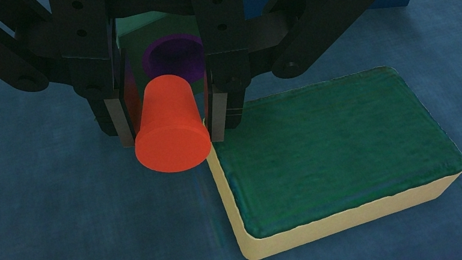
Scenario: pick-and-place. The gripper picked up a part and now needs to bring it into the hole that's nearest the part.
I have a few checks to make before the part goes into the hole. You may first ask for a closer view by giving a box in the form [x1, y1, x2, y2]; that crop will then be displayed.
[60, 0, 280, 220]
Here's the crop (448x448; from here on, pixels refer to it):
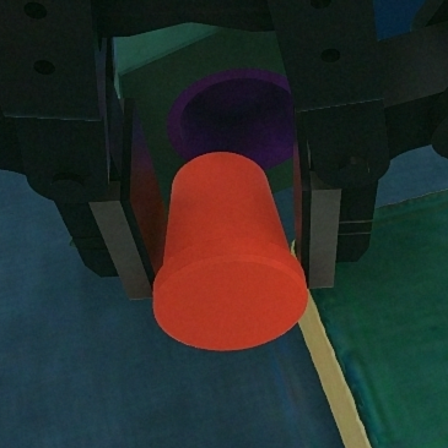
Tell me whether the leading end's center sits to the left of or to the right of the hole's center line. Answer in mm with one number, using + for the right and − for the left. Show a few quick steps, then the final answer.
Leading end at [220, 185], hole at [241, 125]
Gap along the axis ≈ 15.1 mm
Pushed straight in, it lands at [213, 135]
Its miss has a component of 29.3 px to the left
Scale that way ≈ 4.47 px/mm
Offset = 29.3 / 4.47 = 6.6 mm
Answer: -6.6
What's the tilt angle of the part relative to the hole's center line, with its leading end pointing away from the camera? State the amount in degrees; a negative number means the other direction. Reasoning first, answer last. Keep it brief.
If it were straight, the part would be seen about 48° from end-on
It's seen about 44° from end-on
Its back end leans 48 - 44 = 4° nearer to the camera, so its leading end points further from the camera
Answer: +4
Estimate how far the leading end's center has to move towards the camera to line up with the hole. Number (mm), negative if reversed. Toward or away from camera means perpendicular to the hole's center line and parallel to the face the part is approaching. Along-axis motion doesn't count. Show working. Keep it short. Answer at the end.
Leading end at [220, 185], hole at [241, 125]
Gap along the axis ≈ 15.1 mm
Pushed straight in, it lands at [213, 135]
Its miss has a component of 6.6 px further from the camera
Scale that way ≈ 3.19 px/mm
Offset = 6.6 / 3.19 = 2.1 mm
Answer: +2.1
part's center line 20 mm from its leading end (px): [226, 254]
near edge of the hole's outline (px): [235, 78]
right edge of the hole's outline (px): [302, 117]
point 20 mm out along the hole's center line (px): [252, 191]
